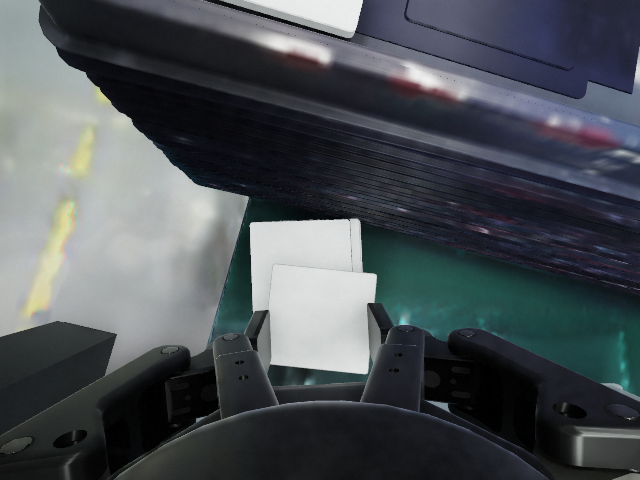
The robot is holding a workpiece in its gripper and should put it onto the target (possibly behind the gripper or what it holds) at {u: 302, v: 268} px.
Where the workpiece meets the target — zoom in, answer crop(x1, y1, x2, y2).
crop(190, 120, 530, 460)
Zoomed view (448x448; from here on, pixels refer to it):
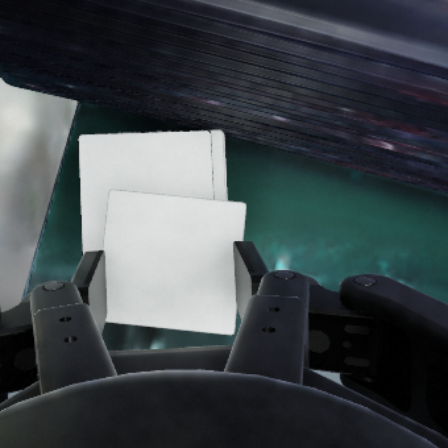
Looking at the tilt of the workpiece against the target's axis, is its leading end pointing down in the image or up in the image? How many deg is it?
Can't tell exactly from this view: probably between 8° up and 22° down. I'd look again from closer, or from another side.
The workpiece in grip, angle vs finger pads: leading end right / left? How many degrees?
Can't tell exactly from this view: probably between 13° left and 33° right. A closer look or another angle would help.
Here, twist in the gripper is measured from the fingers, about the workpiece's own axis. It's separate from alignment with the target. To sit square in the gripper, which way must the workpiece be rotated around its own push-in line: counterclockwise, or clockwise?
It must be rotated counterclockwise, by 9 degrees.
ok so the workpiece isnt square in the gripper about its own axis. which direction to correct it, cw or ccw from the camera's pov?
ccw
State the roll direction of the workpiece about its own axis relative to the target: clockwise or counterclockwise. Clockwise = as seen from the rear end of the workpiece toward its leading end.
clockwise
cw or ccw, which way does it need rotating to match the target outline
ccw
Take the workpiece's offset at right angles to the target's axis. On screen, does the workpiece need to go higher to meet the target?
Yes
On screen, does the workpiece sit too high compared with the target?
No
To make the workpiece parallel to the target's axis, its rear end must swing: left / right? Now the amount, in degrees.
Hard to tell from this view: probably between 10° left and 20° right. I'd look again from closer, or from another side.
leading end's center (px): (171, 260)
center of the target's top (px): (148, 195)
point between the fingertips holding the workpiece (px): (170, 270)
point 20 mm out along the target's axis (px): (152, 196)
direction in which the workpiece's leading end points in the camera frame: [0.00, 0.05, 1.00]
